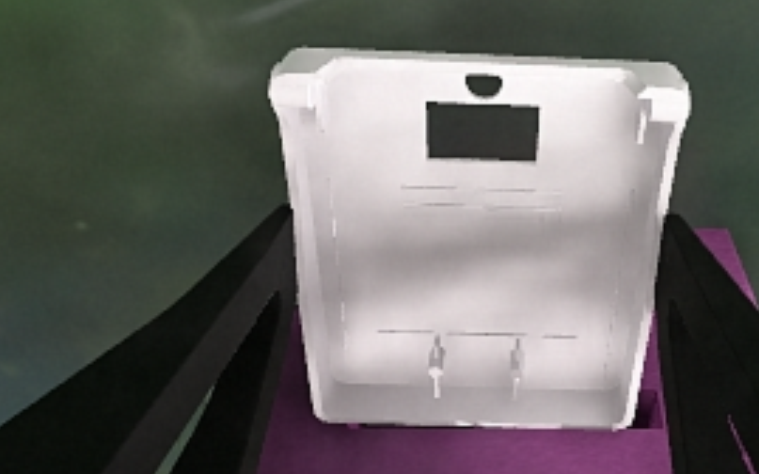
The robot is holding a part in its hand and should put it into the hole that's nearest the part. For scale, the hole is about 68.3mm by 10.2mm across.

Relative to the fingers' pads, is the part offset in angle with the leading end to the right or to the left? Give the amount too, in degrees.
0.7 deg right
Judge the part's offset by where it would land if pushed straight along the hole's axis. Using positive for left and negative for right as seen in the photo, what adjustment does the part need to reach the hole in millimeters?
-6.9 mm
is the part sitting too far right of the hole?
no
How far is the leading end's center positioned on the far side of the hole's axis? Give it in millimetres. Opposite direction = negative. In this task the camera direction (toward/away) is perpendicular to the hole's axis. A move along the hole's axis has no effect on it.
-0.7
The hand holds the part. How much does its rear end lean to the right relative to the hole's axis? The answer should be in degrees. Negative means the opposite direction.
1.0
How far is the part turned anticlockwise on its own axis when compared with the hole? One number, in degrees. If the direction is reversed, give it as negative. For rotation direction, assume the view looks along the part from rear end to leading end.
-0.4
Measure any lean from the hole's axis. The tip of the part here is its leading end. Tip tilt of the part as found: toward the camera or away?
As found, the tip is tilted 3.9° away from the camera.
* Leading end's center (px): [475, 407]
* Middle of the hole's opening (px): [506, 407]
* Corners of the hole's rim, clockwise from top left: [356, 387], [656, 389], [664, 429], [346, 427]
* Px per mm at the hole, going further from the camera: 3.9
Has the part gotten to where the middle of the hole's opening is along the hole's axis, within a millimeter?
Yes
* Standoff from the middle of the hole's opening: 0.9 mm
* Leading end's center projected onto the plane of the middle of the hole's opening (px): [475, 410]
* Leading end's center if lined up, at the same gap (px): [506, 404]
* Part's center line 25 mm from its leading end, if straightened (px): [475, 322]
